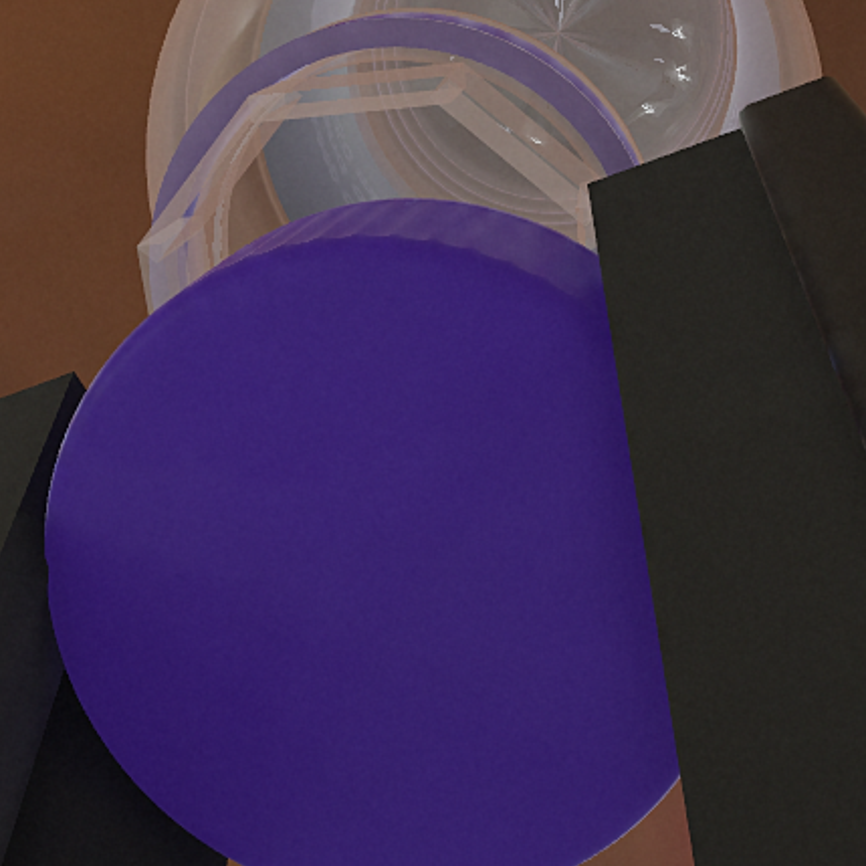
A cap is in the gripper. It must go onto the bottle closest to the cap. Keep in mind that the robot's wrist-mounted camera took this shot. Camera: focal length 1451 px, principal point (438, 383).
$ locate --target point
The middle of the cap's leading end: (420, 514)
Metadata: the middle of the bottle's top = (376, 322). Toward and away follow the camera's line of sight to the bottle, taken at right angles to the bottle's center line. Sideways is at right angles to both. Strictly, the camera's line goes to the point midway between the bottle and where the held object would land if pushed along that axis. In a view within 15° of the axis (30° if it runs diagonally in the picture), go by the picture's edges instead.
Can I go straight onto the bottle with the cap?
Not yet. Tilt the cap's back end 4° to the right and 3° away from the viewer, pivoting on its leading end. Move the cap 0.0064 m to the left and 0.0063 m toward the viewer. Then push it straight on.
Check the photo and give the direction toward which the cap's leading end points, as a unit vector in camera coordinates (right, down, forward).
[0.16, -0.23, 0.96]
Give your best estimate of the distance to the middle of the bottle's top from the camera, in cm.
7.9 cm
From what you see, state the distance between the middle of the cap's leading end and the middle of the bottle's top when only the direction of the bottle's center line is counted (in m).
0.0065 m
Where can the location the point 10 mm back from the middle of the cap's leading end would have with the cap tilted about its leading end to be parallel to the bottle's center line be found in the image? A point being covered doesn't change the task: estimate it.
(390, 599)
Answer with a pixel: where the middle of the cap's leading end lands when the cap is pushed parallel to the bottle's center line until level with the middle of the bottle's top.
(435, 469)
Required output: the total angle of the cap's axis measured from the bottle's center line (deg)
5°
